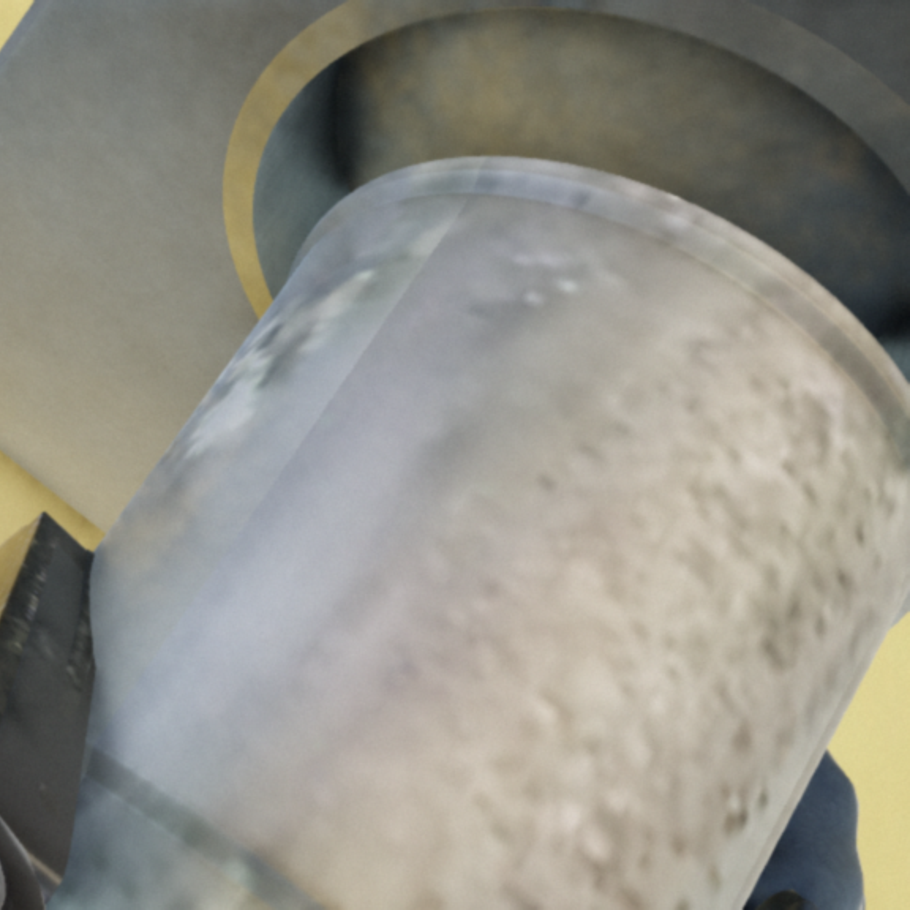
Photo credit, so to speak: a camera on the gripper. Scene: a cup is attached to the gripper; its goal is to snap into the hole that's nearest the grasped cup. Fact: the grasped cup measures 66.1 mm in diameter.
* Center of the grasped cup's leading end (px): [564, 441]
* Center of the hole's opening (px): [549, 324]
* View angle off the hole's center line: 49°
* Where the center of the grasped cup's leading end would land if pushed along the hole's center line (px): [591, 378]
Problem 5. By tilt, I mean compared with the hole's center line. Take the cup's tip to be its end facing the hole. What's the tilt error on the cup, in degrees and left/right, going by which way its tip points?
8° right
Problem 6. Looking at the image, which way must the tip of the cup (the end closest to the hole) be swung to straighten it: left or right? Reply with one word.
left
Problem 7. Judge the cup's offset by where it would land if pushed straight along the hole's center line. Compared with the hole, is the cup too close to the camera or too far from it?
Too far
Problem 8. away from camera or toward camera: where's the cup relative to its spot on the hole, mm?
away from camera, 5.4 mm
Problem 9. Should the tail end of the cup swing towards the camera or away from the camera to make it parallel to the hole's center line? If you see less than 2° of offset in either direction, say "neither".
neither
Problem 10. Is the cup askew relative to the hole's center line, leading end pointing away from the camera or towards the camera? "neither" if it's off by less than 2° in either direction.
neither
